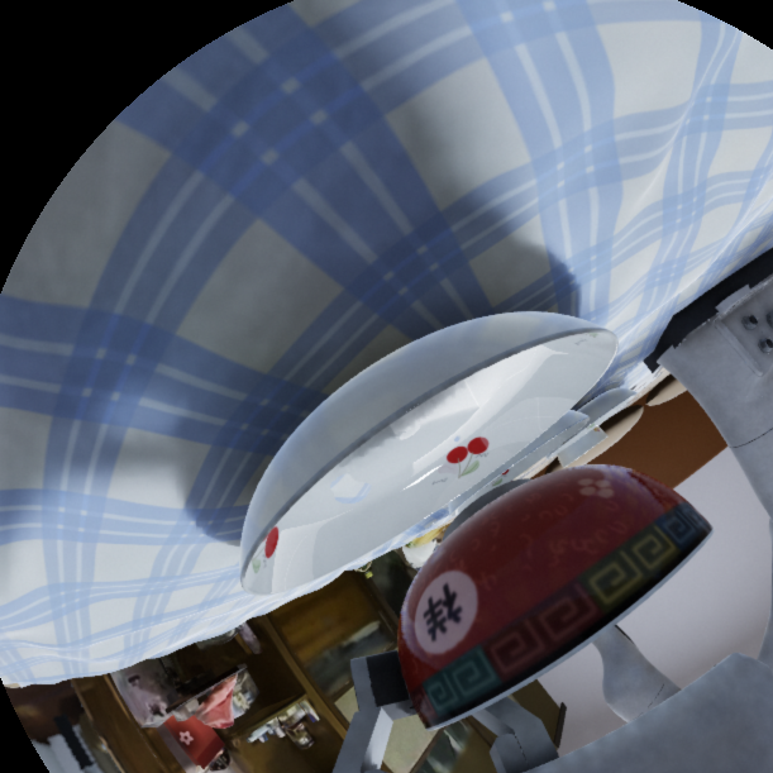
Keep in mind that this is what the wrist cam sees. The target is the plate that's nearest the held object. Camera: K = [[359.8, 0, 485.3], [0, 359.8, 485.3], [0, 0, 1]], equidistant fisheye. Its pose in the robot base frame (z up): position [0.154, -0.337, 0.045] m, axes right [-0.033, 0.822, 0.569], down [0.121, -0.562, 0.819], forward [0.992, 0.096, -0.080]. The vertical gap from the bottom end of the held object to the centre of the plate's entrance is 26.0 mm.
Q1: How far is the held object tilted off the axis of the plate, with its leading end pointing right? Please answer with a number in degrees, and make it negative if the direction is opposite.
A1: 1
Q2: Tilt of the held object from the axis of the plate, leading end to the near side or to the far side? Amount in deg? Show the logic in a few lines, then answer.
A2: If it were straight, the held object would be seen about 90° from end-on
It's seen about 68° from end-on
Its tail end leans 90 - 68 = 22° to the near side, so its leading end points to the far side
Answer: 22 deg to the far side
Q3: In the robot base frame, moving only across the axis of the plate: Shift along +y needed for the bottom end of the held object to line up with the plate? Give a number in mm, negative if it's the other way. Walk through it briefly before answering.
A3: Move right ≈ -8.3 mm, along [-0.03, 1.00, 0.00]
Move to the far side ≈ 23.1 mm, along [1.00, 0.03, 0.00]
y: -8.3 × 1.0 + 23.1 × 0.03 = -7.6 mm
Answer: -7.6
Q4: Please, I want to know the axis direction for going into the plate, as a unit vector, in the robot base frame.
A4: [0.00, 0.00, -1.00]
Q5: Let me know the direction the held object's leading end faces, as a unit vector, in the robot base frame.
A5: [0.38, 0.03, -0.93]
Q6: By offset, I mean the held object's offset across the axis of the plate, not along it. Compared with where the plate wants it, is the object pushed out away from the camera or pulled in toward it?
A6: Pulled in
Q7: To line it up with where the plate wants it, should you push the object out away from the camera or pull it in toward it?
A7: Push out
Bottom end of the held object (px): (492, 517)
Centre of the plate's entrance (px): (442, 481)
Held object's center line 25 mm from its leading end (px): (529, 571)
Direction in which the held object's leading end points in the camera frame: [-0.52, -0.73, 0.45]
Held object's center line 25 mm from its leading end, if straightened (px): (529, 571)
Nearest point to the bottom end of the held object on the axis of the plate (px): (475, 529)
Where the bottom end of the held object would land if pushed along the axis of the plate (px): (453, 461)
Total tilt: 22 deg
